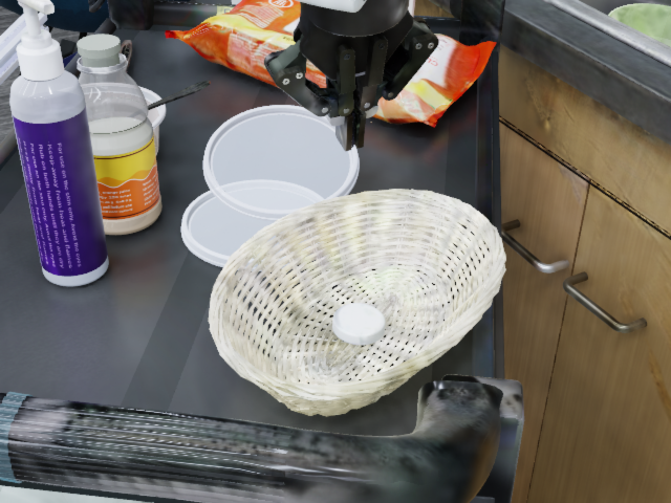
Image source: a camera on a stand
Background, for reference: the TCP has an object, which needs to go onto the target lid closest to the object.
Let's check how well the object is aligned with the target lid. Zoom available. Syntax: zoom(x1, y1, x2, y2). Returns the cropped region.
zoom(150, 90, 460, 400)
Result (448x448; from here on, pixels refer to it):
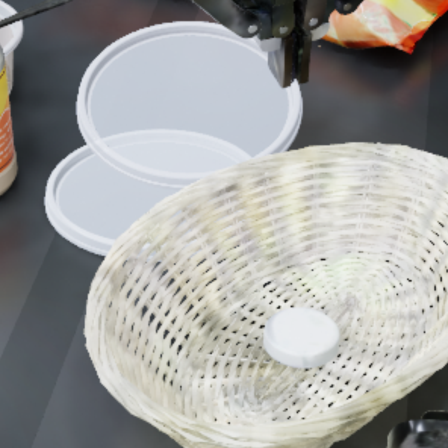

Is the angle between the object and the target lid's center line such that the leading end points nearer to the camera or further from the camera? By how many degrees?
16° further

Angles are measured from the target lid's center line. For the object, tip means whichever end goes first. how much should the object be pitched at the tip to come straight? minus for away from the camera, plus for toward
+16°

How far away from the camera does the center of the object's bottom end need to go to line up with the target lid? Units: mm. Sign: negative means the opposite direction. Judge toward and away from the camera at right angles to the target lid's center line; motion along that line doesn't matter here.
-17

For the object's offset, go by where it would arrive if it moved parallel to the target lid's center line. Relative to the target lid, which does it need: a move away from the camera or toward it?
toward
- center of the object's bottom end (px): [189, 106]
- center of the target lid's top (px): [156, 184]
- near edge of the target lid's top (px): [157, 247]
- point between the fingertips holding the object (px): [286, 74]
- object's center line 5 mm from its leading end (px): [189, 99]
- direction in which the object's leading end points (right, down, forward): [-0.03, 0.64, 0.77]
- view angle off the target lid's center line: 57°
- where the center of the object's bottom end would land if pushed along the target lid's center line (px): [191, 165]
